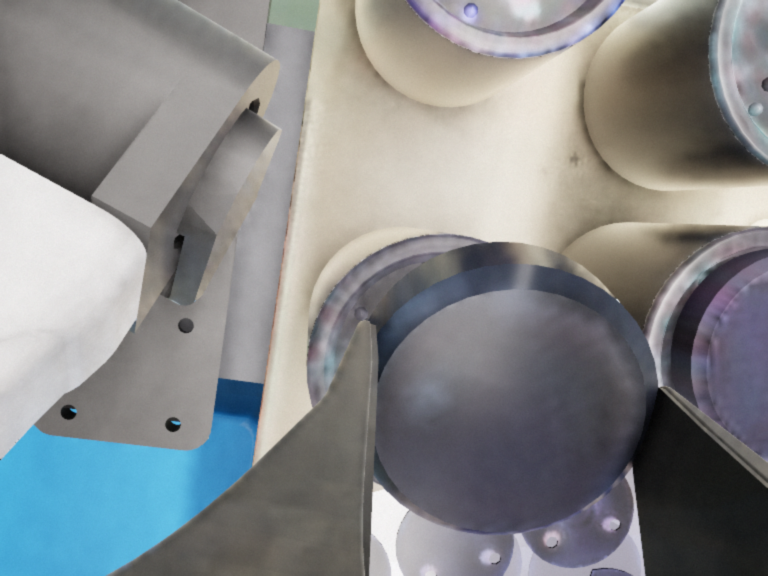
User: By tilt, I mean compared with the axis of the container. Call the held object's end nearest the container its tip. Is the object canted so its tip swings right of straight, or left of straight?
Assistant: Right

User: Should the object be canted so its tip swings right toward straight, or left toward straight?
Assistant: Left

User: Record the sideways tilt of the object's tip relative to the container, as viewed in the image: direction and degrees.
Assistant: Right, 4°

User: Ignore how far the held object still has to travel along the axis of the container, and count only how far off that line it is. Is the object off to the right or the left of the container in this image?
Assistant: The right

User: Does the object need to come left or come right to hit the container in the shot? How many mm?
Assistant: Left, 3 mm

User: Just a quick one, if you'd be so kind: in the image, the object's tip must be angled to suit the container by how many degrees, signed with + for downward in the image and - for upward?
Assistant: +14°

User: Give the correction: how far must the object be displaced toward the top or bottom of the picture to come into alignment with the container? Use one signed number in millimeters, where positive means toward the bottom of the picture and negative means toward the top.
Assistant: +8 mm
